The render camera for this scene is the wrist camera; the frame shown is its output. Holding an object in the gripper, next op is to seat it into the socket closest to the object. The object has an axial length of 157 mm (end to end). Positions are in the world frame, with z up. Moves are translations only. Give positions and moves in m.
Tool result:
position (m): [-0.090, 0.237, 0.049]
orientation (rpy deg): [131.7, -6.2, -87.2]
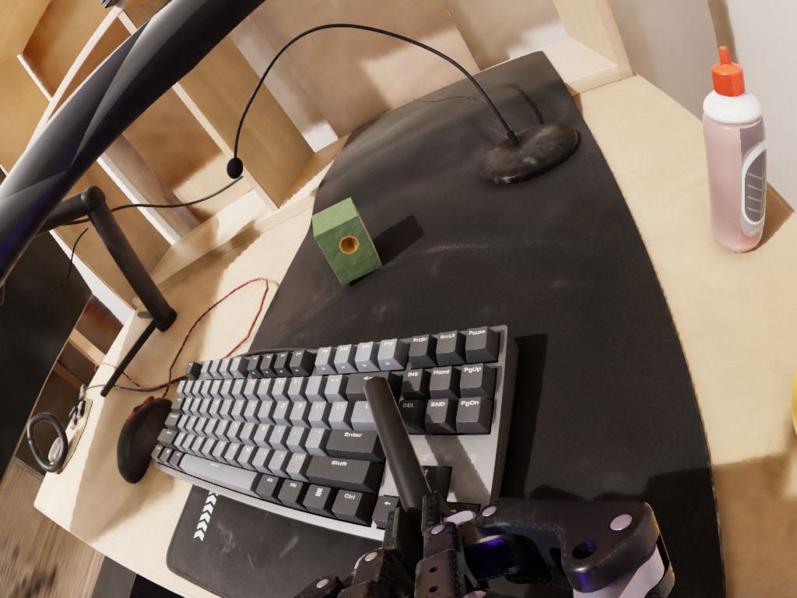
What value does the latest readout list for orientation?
[131.7, -6.2, -87.2]

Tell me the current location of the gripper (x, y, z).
[-0.090, 0.237, 0.049]
